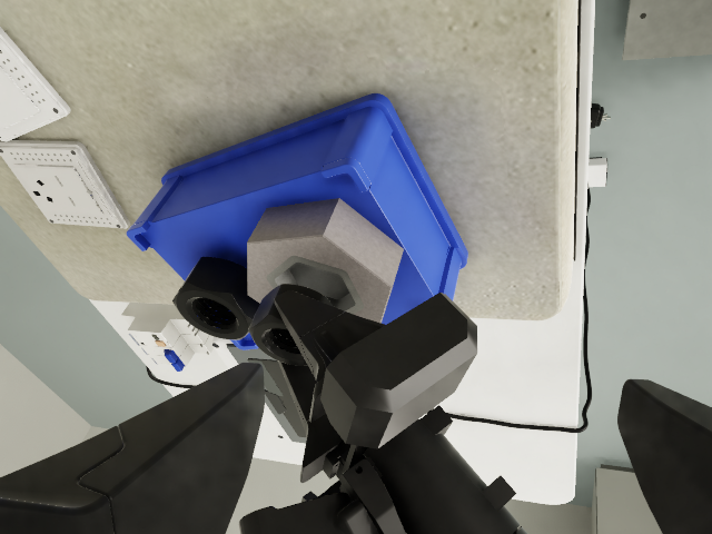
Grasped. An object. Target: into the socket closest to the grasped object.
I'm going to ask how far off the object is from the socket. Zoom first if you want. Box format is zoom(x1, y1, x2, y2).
zoom(230, 210, 390, 370)
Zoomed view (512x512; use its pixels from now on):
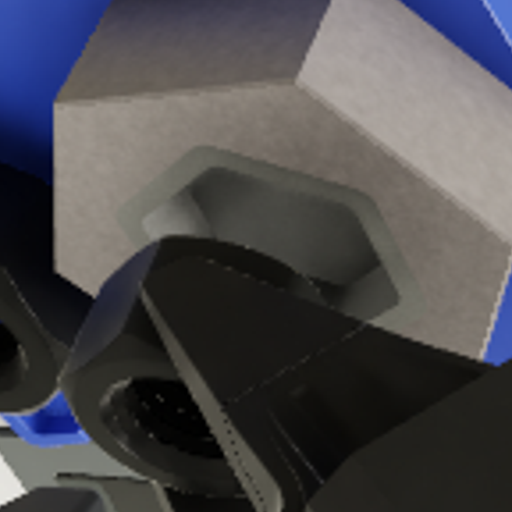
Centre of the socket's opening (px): [270, 261]
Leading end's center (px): [229, 310]
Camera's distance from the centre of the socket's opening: 33.0 cm
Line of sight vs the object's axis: 56 deg
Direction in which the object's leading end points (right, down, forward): [0.24, -0.72, 0.65]
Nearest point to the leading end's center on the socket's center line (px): [247, 318]
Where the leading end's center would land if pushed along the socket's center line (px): [254, 254]
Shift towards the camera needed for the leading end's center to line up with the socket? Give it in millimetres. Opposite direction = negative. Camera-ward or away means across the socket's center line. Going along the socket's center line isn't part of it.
0
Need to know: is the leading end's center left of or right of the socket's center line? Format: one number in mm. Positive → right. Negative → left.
-3
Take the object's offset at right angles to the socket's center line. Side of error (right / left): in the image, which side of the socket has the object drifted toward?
Left
